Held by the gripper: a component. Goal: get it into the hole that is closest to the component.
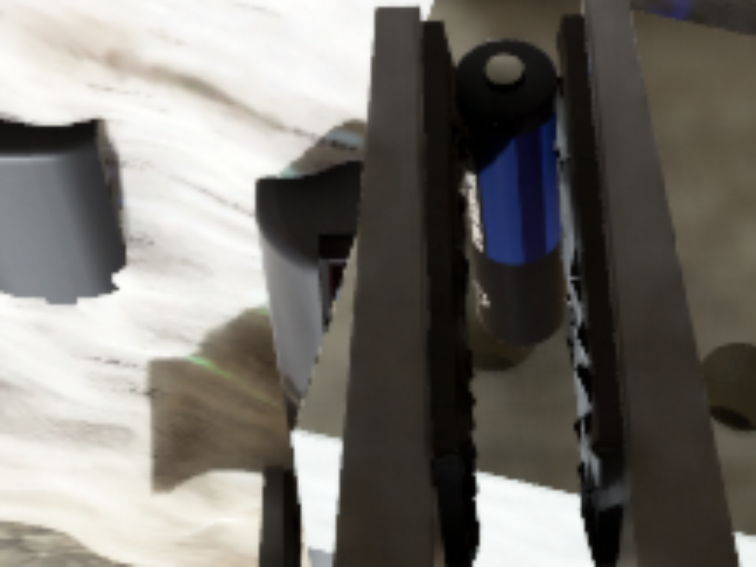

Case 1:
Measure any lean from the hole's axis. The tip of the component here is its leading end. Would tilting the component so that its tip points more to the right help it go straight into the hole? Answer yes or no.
no
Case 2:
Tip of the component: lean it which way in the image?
Left
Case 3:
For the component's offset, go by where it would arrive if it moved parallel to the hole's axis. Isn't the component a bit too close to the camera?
Yes
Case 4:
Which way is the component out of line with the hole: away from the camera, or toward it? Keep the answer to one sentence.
It is out of line toward the camera.
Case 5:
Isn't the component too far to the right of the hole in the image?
Yes
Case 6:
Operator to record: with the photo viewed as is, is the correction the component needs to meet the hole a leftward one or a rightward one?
Leftward
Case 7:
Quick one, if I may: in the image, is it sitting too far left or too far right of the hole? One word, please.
right
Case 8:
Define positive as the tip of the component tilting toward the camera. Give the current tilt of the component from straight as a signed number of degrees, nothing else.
3
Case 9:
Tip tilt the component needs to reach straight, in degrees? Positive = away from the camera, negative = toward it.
+3°
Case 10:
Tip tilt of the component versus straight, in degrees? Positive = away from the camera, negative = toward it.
-3°
